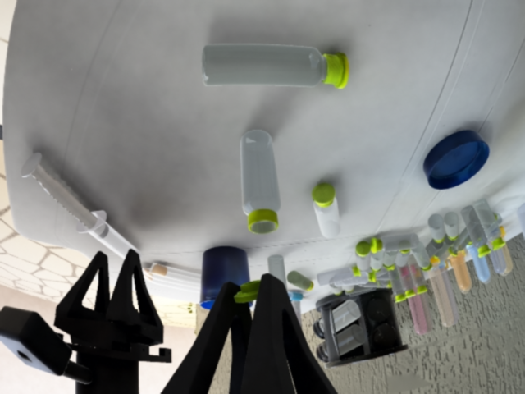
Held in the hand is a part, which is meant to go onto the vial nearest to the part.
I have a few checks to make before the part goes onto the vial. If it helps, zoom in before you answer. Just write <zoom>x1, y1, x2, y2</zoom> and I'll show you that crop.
<zoom>190, 190, 330, 330</zoom>
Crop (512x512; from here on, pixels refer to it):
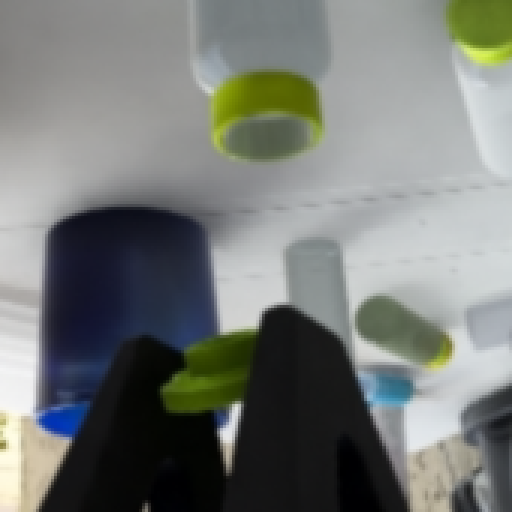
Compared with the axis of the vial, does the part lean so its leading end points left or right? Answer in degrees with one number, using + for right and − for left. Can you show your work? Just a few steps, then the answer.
Leading end at (221, 339)
10 mm back along its center line: (244, 417)
If it were straight, that would be at (227, 420)
The difference has a component of 16.6 px right
At about 8.54 px/mm, that's 16.6 / 8.54 = 1.9 mm
Its back end leans asin(1.9 / 10) = 11° that way, so its leading end points left
Answer: -11
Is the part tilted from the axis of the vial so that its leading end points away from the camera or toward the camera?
toward
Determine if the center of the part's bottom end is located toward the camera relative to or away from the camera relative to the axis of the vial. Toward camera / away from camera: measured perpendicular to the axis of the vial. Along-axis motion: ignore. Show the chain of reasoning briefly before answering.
Leading end at (221, 339), vial at (268, 137)
Gap along the axis ≈ 25.1 mm
Pushed straight on, it lands at (210, 155)
Its miss has a component of 12.8 px away from the camera
Scale that way ≈ 3.62 px/mm
Offset = 12.8 / 3.62 = 3.5 mm
Answer: away
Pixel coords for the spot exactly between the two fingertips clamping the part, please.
(231, 334)
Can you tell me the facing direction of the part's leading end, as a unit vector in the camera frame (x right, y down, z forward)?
[-0.27, -0.95, 0.17]
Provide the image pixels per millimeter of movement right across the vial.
7.9
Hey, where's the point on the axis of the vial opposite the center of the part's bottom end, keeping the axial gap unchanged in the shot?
(286, 326)
